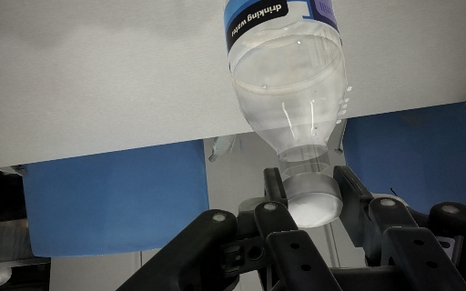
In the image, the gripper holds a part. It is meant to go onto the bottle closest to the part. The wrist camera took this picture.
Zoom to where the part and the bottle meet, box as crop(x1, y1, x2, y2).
crop(230, 140, 350, 260)
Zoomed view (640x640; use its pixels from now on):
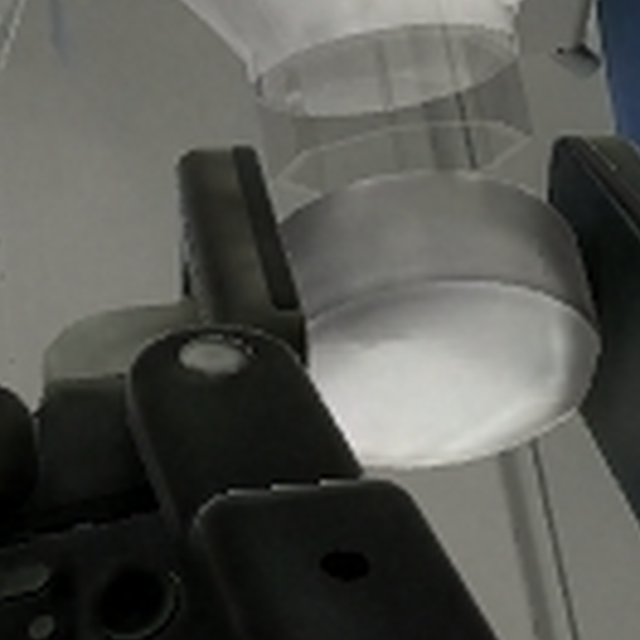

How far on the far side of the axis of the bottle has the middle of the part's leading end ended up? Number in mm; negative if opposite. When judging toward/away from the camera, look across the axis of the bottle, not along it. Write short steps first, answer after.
Leading end at (407, 269), bottle at (400, 161)
Gap along the axis ≈ 10.5 mm
Pushed straight on, it lands at (387, 157)
Its miss has a component of 6.1 px nearer to the camera
Scale that way ≈ 2.82 px/mm
Offset = 6.1 / 2.82 = 2.2 mm
Answer: -2.2

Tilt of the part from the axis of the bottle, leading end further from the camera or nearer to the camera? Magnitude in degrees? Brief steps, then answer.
If it were straight, the part would be seen about 78° from end-on
It's seen about 55° from end-on
Its back end leans 78 - 55 = 23° nearer to the camera, so its leading end points further from the camera
Answer: Further, 23°
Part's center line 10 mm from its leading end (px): (426, 364)
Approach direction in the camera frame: [-0.11, -0.93, 0.35]
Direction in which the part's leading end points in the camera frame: [-0.01, -0.73, 0.69]
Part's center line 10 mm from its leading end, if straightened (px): (428, 380)
